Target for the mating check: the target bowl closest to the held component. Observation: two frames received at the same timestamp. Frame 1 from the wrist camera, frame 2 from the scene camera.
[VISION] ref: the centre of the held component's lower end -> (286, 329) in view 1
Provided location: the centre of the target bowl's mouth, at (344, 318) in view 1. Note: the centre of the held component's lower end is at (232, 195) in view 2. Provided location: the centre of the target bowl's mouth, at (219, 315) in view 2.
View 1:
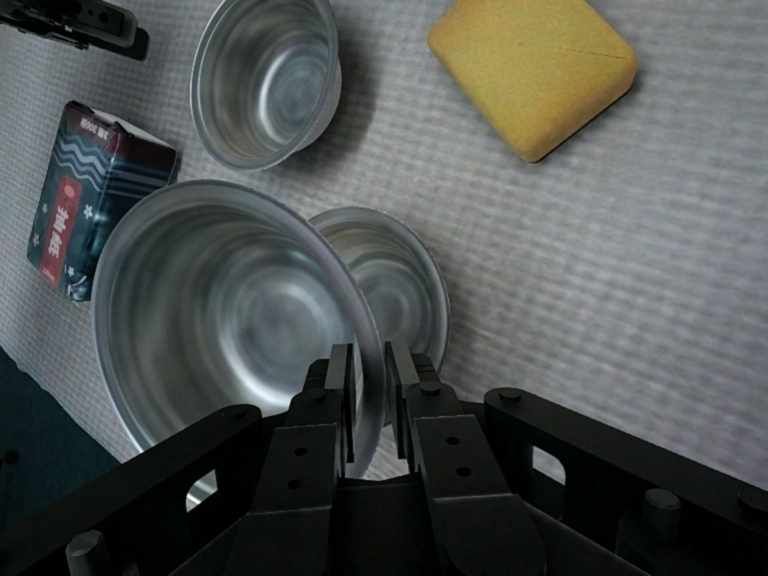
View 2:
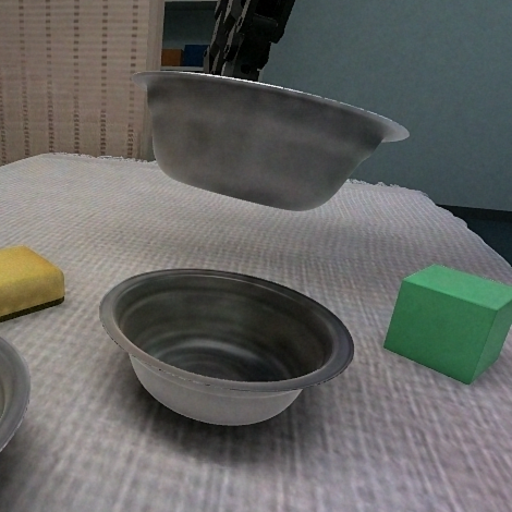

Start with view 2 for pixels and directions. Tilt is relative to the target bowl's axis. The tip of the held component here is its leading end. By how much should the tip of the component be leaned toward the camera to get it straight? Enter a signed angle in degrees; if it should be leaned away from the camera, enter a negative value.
-10°
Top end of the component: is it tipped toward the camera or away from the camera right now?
away
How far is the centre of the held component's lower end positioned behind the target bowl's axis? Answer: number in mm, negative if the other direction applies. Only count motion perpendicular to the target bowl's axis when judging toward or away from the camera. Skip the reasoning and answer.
11.7
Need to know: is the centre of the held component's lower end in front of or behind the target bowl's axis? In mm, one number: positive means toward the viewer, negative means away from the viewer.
-11.7
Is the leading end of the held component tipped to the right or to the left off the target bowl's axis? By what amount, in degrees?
Left, 9°
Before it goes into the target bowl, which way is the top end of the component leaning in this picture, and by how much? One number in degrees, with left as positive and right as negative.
-9°
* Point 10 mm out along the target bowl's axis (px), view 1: (335, 318)
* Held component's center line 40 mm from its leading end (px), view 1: (228, 359)
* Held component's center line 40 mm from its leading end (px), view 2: (256, 118)
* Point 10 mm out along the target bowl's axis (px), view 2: (221, 299)
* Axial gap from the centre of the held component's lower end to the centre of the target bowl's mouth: 65.5 mm
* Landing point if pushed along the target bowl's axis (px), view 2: (217, 306)
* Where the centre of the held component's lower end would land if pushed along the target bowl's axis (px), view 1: (361, 321)
